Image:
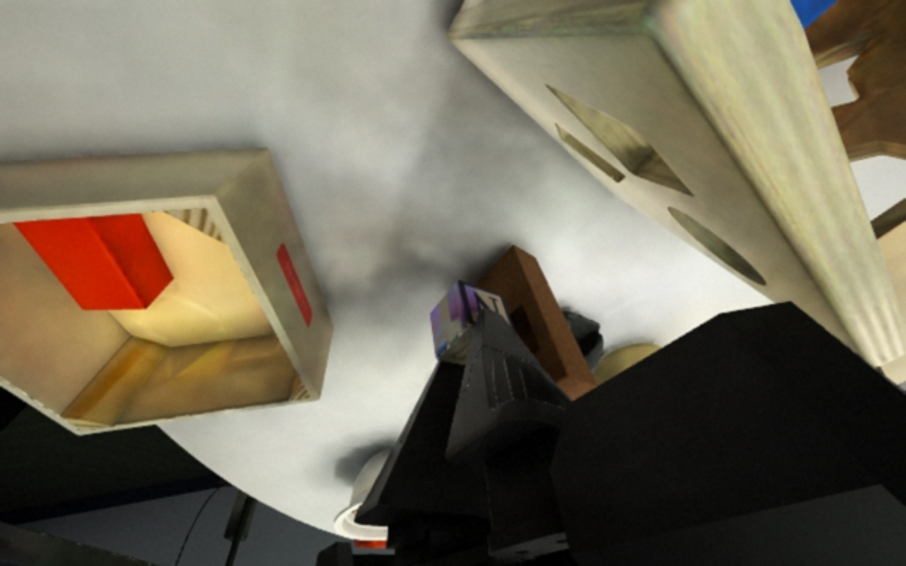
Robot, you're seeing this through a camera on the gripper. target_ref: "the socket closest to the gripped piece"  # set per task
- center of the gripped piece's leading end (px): (493, 331)

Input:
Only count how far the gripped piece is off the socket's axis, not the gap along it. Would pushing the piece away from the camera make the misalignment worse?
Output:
No
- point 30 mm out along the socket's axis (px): (468, 325)
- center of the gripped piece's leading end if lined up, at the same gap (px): (488, 333)

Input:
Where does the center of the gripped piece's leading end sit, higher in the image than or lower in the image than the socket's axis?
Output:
higher

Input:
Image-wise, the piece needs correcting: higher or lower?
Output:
Lower
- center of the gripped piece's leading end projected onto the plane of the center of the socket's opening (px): (515, 340)

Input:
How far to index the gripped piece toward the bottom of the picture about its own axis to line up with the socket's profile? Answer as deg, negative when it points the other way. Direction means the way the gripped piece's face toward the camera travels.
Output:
0
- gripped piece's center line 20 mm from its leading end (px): (463, 323)
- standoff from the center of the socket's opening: 1.62 cm
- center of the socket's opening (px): (510, 341)
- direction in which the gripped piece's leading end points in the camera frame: [0.84, 0.28, 0.47]

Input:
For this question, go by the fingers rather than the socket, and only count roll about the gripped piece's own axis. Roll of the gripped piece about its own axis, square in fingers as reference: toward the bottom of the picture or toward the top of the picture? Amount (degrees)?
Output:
0 degrees
